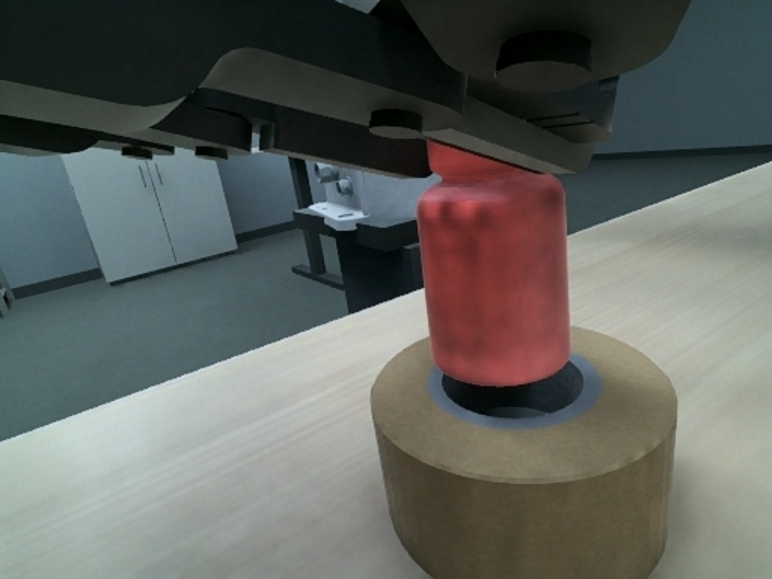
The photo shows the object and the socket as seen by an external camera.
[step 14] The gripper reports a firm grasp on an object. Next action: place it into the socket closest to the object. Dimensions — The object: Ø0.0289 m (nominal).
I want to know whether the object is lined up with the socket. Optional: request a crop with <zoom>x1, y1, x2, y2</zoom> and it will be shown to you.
<zoom>350, 160, 740, 550</zoom>
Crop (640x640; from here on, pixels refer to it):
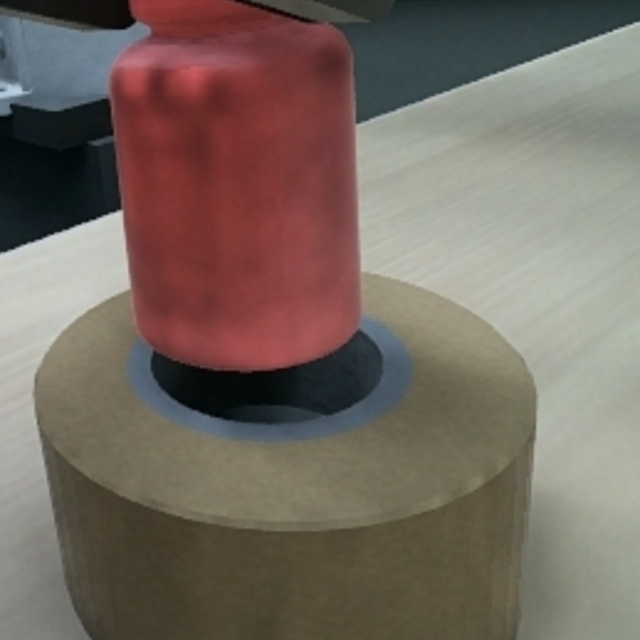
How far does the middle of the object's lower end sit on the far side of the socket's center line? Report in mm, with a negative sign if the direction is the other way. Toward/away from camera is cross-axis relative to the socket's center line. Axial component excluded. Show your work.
Leading end at [244, 316], socket at [262, 356]
Gap along the axis ≈ 7.9 mm
Pushed straight in, it lands at [247, 368]
Its miss has a component of 11.3 px closer to the camera
Scale that way ≈ 3.87 px/mm
Offset = 11.3 / 3.87 = 2.9 mm
=> -2.9
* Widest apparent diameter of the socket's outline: 232 px
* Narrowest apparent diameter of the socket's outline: 118 px
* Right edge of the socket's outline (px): [382, 354]
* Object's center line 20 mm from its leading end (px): [233, 171]
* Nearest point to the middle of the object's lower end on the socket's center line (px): [259, 305]
